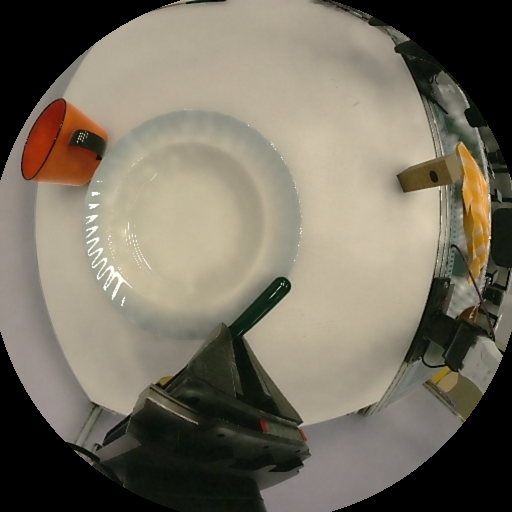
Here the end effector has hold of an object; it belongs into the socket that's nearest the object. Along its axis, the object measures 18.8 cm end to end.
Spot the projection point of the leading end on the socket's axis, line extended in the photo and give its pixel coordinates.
[288, 279]

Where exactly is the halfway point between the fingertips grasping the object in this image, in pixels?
[220, 341]

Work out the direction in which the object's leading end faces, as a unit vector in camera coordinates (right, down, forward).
[0.70, -0.71, 0.05]

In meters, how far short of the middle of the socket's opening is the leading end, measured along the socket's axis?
Hard to tell at this size: probably 0.2050 to 0.2320 m. A closer look would help.

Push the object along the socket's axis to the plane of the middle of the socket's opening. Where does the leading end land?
[433, 176]

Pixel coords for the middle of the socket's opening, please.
[433, 176]
